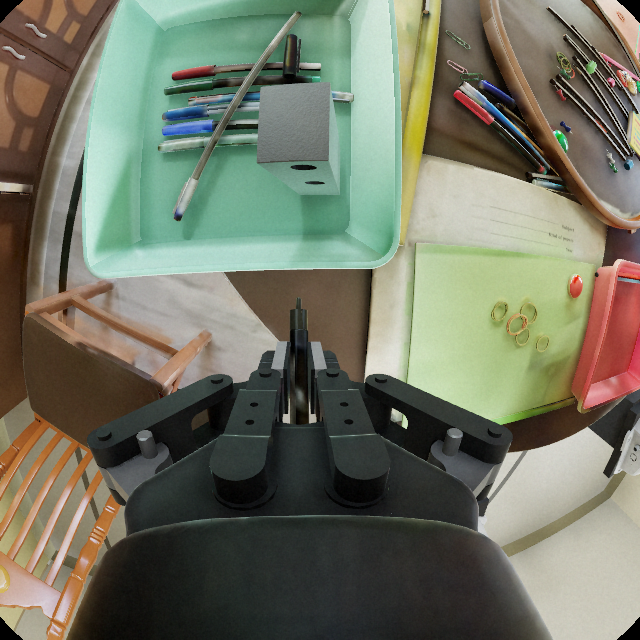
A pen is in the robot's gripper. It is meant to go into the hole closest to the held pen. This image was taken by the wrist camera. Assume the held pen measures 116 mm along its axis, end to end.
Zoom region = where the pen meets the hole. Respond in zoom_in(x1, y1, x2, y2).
zoom_in(170, 120, 420, 370)
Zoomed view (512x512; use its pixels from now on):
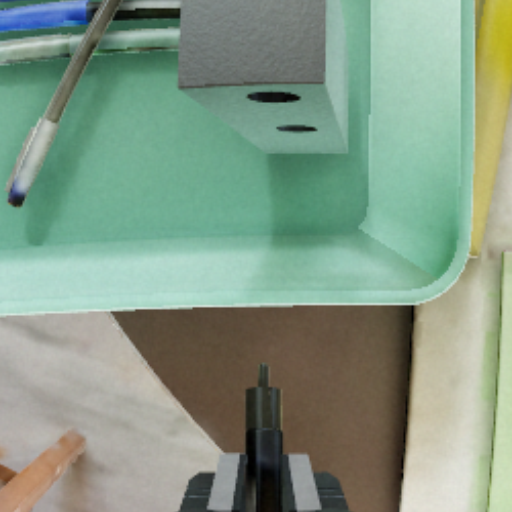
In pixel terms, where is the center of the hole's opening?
[273, 97]
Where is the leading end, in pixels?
[263, 362]
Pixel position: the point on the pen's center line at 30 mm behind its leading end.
[263, 477]
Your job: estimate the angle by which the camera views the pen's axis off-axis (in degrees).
76.9°
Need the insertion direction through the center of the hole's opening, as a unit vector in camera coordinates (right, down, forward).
[0.02, -0.96, -0.28]
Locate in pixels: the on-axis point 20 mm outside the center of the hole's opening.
[272, 175]
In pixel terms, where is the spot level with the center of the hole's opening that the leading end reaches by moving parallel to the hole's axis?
[266, 100]
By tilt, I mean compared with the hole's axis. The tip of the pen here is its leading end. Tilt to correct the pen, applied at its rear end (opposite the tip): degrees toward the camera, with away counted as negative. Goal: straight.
-24.8°
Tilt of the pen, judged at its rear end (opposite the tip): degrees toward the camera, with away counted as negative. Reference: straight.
24.8°
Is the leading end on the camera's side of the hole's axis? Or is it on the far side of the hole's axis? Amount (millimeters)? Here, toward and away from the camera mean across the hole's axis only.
Can't tell exactly from this view: somewhere between 2.0 mm to the camera's side and 8.0 mm to the far side. I'd look again from closer, or from another side.
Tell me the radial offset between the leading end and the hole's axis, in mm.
4.7 mm
